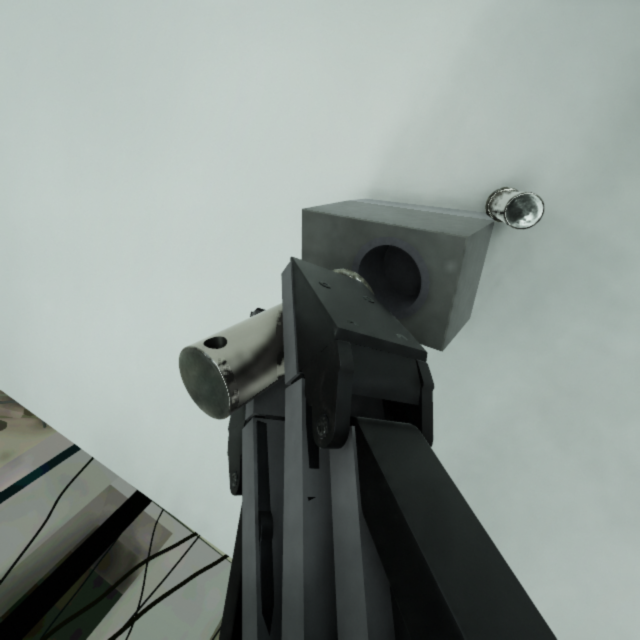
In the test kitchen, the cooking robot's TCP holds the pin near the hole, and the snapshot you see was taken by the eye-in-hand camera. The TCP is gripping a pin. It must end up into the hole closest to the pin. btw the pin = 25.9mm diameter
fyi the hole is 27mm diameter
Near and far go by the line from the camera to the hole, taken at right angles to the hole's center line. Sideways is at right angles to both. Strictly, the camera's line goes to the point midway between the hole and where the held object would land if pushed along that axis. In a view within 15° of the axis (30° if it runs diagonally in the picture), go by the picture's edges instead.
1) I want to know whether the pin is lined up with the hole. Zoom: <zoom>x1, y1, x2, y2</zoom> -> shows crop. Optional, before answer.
<zoom>140, 80, 530, 470</zoom>
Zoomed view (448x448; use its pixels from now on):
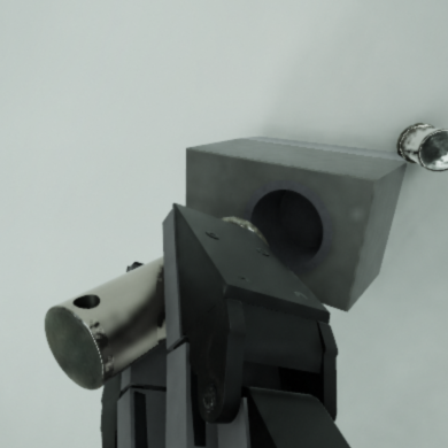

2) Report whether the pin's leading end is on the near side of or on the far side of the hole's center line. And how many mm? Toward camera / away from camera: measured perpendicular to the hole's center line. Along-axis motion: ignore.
far side, 9.2 mm
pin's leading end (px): (238, 254)
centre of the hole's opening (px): (284, 229)
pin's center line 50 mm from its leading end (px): (123, 320)
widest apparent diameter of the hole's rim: 79 px
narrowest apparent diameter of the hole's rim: 70 px
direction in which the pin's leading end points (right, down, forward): [0.60, -0.34, 0.73]
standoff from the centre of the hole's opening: 17.3 mm
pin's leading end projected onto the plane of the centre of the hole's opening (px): (264, 239)
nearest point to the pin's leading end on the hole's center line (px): (259, 243)
